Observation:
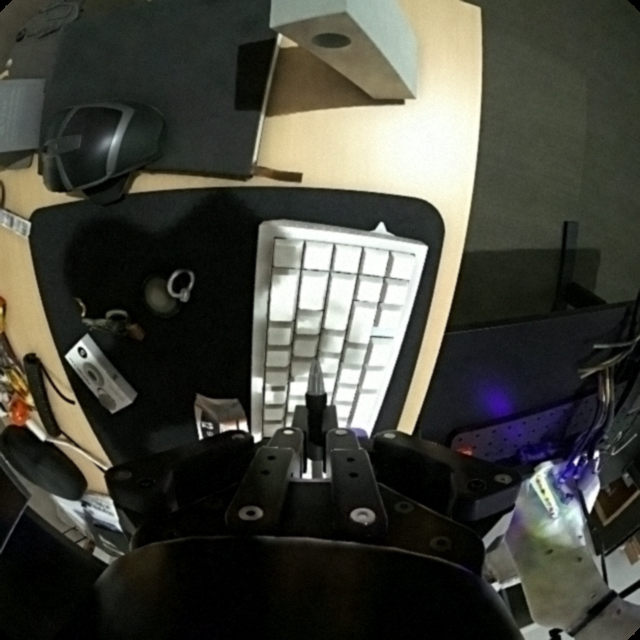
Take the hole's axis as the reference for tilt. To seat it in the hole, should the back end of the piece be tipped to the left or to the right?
left
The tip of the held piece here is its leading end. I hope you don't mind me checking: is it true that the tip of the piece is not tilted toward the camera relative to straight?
Yes
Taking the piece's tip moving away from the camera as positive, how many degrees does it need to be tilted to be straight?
-24°
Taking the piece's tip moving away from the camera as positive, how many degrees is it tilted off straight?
24°
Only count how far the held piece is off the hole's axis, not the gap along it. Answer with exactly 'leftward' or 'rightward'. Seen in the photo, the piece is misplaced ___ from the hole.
leftward
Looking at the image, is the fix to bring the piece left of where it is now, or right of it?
The fix is to bring it right.
